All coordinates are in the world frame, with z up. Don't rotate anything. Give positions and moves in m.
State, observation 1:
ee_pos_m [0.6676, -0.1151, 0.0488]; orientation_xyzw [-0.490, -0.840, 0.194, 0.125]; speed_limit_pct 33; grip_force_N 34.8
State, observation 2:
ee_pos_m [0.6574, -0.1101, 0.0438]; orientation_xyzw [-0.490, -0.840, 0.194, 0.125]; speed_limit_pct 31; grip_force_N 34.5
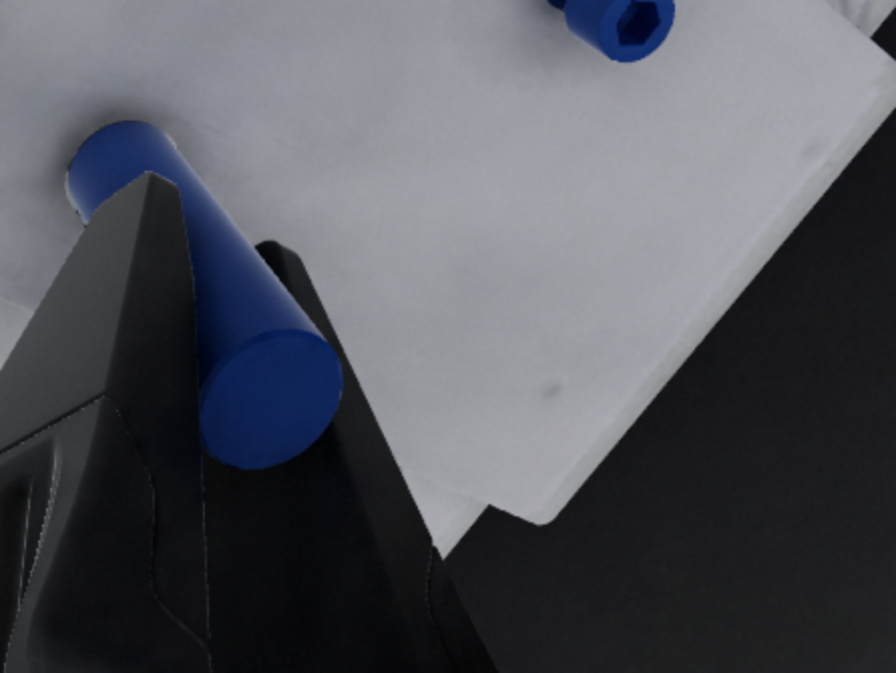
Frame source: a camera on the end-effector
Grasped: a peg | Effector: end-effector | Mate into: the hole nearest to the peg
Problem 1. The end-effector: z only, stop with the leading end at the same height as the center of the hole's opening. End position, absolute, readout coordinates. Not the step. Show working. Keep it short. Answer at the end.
Now at [0.6574, -0.1101, 0.0438]
Move by [0.0000, 0.0000, -0.0033]
x: 0.6574 + 0.0000 = 0.6574
y: -0.1101 + 0.0000 = -0.1101
z: 0.0438 - 0.0033 = 0.0405
Answer: [0.6574, -0.1101, 0.0405]

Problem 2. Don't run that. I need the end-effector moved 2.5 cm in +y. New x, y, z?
[0.6574, -0.0851, 0.0438]

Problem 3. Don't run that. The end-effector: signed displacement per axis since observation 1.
[-0.0102, 0.0050, -0.0050]
